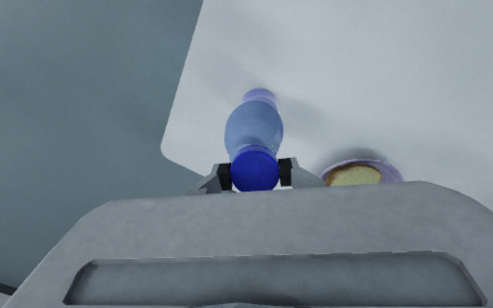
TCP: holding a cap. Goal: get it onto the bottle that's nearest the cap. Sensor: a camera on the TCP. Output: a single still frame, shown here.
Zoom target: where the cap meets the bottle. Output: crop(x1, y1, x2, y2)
crop(200, 110, 300, 210)
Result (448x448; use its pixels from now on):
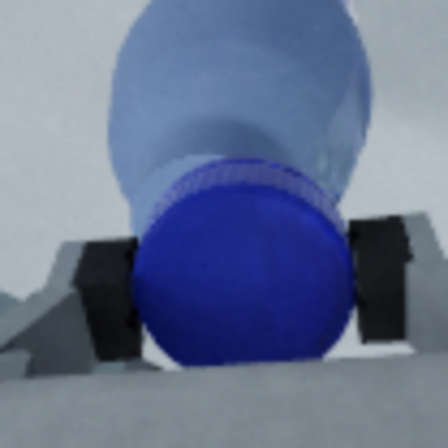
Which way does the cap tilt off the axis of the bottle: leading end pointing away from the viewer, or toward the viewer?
Away
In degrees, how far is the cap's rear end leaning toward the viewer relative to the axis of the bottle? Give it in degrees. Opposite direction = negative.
11
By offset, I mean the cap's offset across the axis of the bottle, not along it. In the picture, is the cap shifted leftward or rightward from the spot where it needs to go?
It's shifted rightward.
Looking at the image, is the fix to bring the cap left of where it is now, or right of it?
The fix is to bring it left.
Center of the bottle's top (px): [214, 231]
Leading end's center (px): [245, 253]
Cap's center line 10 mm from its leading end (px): [243, 273]
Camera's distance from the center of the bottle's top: 15.6 cm
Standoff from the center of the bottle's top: 4.3 mm
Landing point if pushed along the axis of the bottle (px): [246, 242]
